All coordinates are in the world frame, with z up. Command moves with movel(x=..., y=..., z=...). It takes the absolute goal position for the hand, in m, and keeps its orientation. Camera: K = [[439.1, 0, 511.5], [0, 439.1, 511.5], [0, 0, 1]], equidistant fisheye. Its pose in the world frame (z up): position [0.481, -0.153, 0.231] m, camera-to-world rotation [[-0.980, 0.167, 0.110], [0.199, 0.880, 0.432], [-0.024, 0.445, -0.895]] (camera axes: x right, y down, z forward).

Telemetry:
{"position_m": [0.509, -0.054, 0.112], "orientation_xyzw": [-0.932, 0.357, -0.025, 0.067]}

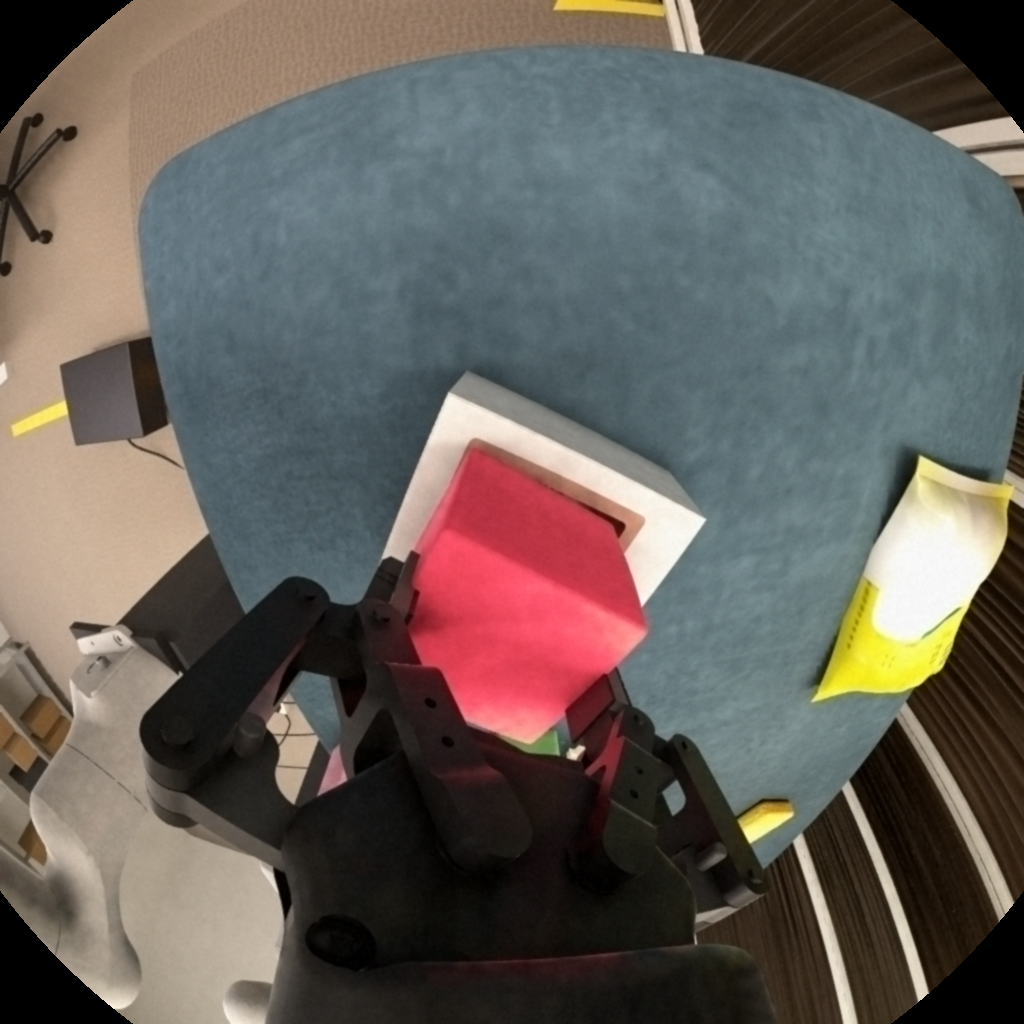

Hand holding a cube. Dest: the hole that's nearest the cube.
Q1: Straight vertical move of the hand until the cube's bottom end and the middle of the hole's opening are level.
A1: movel(x=0.509, y=-0.054, z=0.110)
